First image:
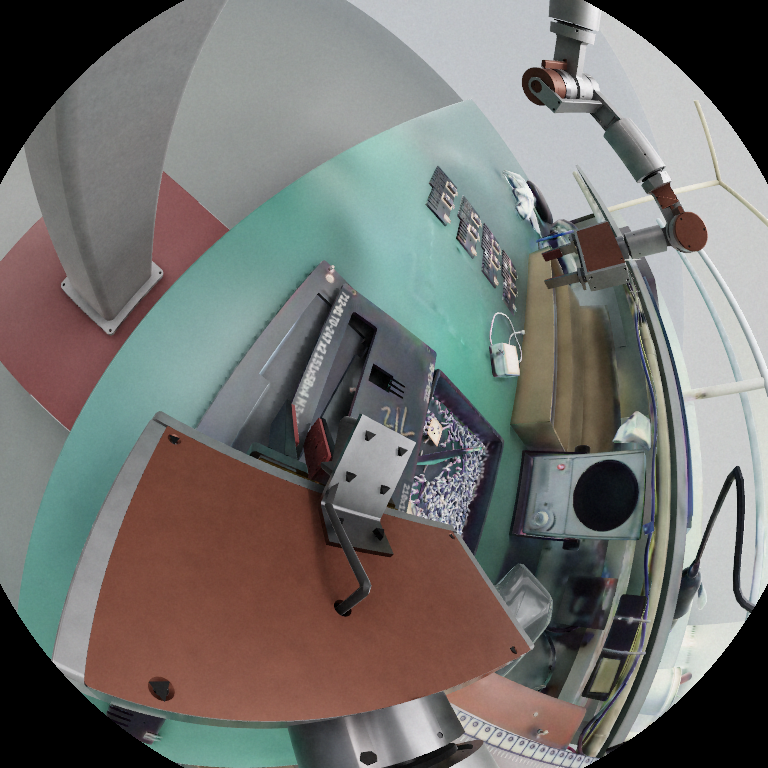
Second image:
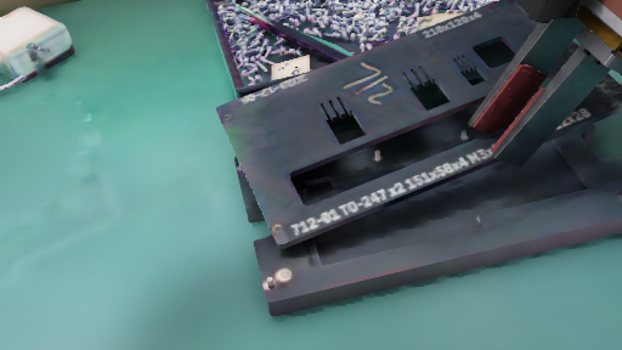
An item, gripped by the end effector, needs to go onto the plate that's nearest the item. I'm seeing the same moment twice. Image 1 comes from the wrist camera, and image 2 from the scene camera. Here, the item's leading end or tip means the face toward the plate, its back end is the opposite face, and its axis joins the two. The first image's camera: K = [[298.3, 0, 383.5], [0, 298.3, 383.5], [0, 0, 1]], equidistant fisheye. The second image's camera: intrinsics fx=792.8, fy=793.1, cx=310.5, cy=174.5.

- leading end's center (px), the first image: [363, 423]
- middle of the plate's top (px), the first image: [313, 392]
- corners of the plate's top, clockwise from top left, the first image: [324, 258], [407, 344], [313, 545], [171, 472]
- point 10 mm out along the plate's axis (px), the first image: [320, 391]
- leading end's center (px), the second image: [414, 109]
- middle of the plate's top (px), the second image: [431, 180]
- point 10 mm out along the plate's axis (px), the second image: [431, 167]
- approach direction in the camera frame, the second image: [0.11, 0.75, 0.65]
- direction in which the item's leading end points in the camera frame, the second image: [0.16, 0.67, 0.73]
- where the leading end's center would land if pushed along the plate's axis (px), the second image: [414, 137]
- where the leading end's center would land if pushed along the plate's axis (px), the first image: [347, 423]
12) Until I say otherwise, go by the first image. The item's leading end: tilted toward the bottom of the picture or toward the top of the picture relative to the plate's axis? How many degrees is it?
down, 7°
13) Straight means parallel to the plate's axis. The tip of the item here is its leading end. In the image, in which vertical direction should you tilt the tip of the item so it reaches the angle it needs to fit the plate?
Up
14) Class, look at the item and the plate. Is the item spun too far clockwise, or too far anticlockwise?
anticlockwise
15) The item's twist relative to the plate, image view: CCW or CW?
CCW
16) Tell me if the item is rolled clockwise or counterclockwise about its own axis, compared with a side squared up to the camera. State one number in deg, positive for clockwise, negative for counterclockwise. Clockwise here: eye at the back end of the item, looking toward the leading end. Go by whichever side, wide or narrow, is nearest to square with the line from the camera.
35
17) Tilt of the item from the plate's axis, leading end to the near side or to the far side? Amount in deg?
far side, 1°
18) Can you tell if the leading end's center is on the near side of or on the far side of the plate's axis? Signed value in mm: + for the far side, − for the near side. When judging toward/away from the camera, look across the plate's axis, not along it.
29.0
